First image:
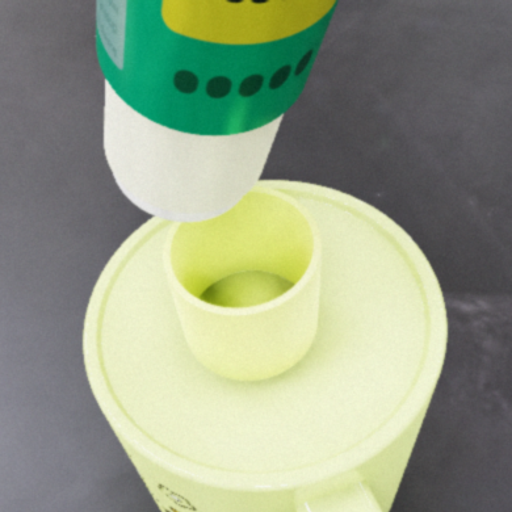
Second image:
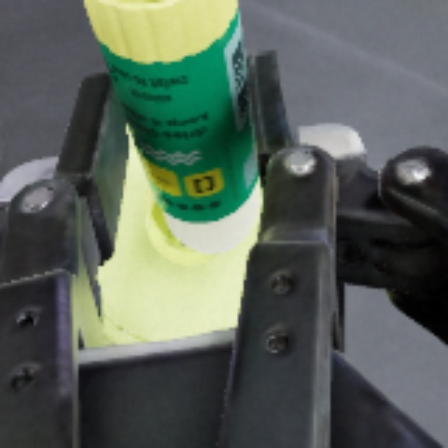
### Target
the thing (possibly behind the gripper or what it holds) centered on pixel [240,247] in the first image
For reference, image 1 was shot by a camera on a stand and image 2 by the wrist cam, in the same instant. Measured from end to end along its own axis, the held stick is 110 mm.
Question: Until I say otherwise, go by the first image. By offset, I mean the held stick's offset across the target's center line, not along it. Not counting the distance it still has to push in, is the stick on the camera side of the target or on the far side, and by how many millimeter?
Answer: On the far side, 5 mm.
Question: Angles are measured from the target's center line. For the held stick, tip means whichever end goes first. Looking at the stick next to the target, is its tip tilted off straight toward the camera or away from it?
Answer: Its tip is tilted off away from the camera.
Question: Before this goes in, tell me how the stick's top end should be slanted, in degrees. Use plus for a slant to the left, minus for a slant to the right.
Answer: +15°
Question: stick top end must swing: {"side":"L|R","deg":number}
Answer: {"side":"L","deg":15}
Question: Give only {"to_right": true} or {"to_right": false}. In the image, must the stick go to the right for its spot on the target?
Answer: {"to_right": true}
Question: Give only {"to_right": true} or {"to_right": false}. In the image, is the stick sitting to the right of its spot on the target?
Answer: {"to_right": false}
